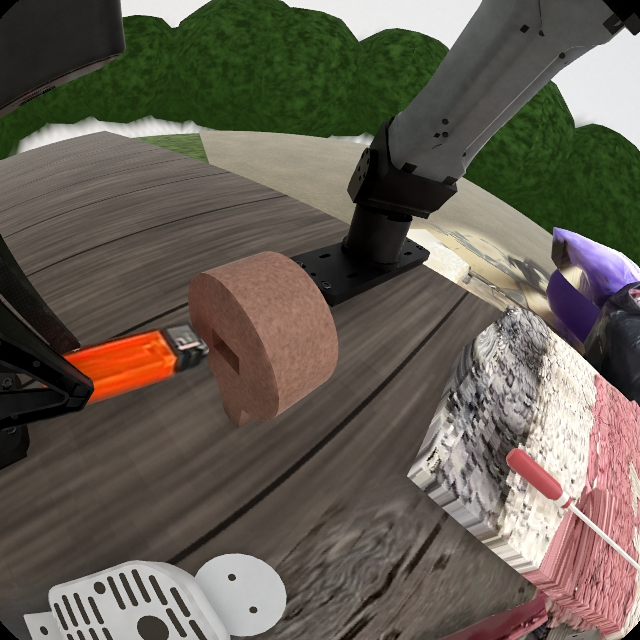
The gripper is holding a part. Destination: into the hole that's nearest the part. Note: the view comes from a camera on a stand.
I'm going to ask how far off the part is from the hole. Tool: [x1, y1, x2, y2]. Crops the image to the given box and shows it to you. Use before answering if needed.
[40, 220, 290, 470]
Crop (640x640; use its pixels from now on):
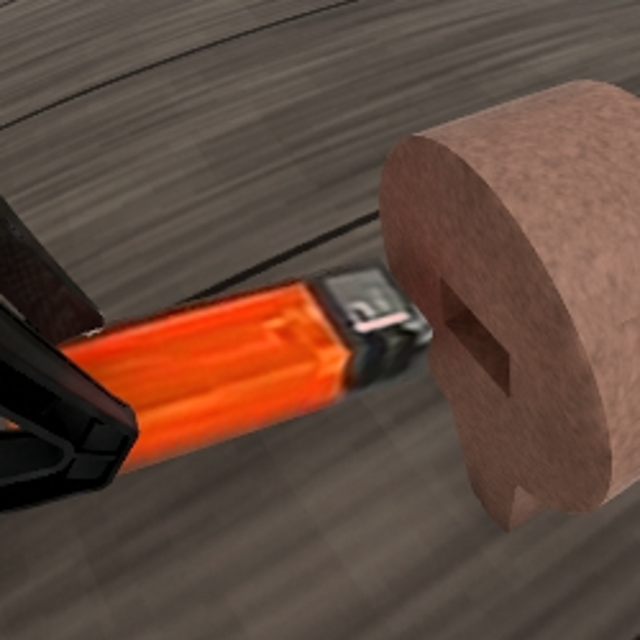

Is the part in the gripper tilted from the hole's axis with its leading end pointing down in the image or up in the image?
down

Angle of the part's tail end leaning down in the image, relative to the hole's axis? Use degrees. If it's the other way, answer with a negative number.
-8.8

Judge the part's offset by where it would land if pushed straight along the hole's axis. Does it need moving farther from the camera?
No.

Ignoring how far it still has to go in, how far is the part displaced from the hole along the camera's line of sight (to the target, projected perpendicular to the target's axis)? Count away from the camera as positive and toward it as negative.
+13.3 mm

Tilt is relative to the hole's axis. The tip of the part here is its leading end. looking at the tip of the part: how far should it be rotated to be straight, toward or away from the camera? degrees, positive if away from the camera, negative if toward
-9.9°
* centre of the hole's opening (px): [474, 337]
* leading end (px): [400, 314]
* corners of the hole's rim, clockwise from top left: [439, 275], [510, 354], [510, 399], [443, 322]
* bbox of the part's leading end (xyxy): [373, 256, 433, 374]
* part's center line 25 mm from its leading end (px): [283, 347]
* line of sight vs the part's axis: 65.1 degrees
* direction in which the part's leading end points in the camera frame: [0.63, -0.20, 0.75]
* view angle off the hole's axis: 70.2 degrees
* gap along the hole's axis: 7.0 mm
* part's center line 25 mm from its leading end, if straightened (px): [287, 370]
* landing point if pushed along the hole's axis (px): [431, 300]
